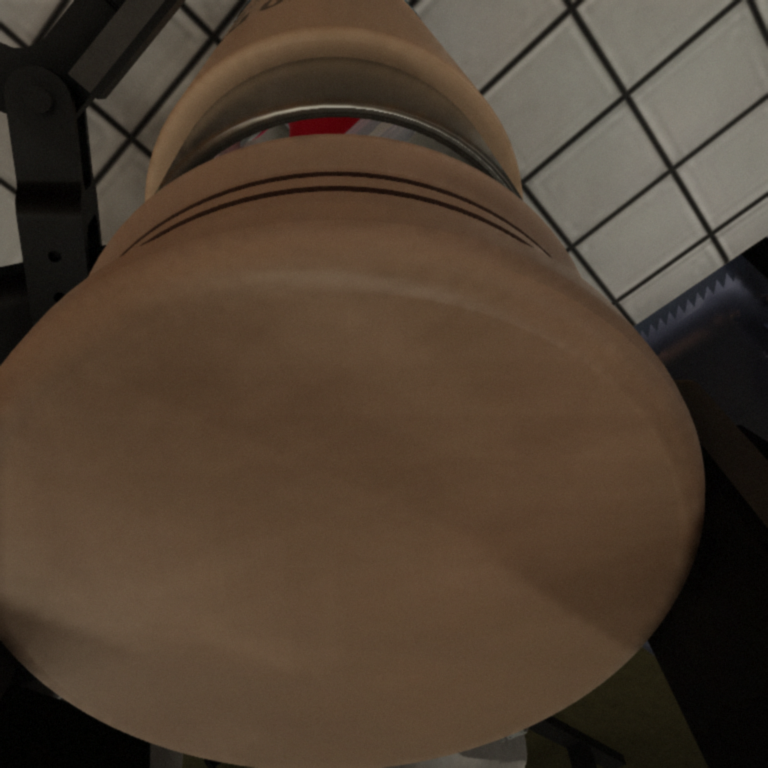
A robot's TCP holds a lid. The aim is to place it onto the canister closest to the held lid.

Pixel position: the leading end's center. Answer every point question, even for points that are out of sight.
[342, 399]
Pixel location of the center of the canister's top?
[342, 316]
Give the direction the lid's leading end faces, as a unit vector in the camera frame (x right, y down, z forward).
[-0.06, -0.54, 0.84]
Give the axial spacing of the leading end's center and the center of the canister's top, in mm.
12.9
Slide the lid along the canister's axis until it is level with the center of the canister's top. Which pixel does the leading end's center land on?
[340, 343]
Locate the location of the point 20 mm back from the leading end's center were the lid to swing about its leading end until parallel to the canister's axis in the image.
[347, 522]
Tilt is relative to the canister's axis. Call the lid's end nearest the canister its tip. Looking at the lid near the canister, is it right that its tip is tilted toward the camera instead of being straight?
No
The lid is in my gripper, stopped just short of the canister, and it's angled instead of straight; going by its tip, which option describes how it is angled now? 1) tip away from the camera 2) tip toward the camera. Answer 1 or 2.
1
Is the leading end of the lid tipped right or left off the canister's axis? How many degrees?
1° right
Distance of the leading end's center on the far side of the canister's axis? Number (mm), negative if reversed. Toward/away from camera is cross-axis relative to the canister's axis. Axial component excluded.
4.4
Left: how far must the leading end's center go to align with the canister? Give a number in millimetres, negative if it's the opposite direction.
-0.6
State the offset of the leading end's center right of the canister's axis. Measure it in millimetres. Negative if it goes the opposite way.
-0.6
